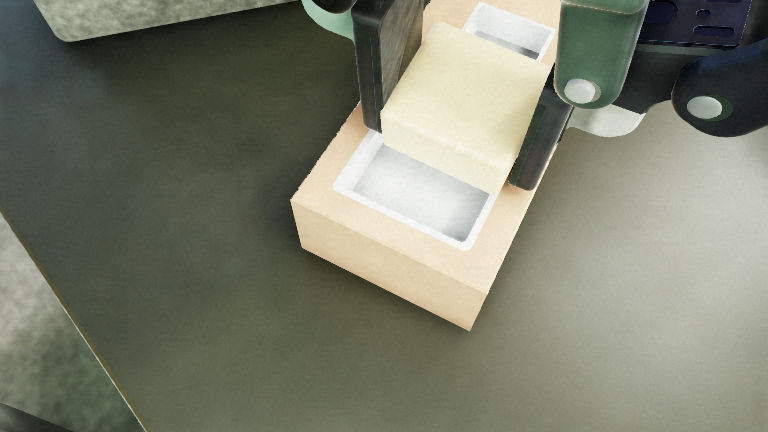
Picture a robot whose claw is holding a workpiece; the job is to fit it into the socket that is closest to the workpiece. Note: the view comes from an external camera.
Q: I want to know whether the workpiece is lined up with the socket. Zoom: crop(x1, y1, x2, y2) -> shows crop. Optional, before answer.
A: crop(290, 0, 670, 380)
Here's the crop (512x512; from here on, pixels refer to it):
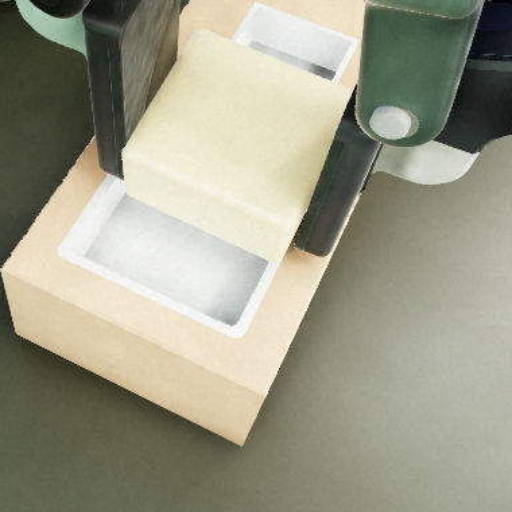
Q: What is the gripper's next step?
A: Tilt the workpiece's upper end 8.9° further from the camera, pivoting on its lower end. Move the workpiece 7 mm to the left and 13 mm nearer to the camera. Then guide it straight in.
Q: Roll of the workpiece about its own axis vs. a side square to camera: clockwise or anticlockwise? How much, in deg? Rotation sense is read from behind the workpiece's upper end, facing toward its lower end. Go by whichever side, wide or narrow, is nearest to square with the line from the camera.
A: 16.7° clockwise
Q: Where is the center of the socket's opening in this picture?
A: (187, 224)
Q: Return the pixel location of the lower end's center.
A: (233, 167)
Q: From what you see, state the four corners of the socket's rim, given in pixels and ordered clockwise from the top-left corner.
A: (146, 133), (301, 198), (235, 328), (67, 250)
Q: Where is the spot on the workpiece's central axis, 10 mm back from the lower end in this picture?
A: (238, 139)
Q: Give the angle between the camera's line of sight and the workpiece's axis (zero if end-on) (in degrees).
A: 29.6
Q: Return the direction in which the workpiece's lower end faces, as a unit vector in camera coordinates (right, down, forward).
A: [0.04, 0.35, 0.94]
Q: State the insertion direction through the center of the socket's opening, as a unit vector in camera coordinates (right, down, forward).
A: [-0.02, 0.48, 0.88]
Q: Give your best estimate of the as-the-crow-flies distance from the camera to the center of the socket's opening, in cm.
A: 14.8 cm
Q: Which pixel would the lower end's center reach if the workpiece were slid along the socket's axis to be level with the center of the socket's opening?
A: (231, 175)
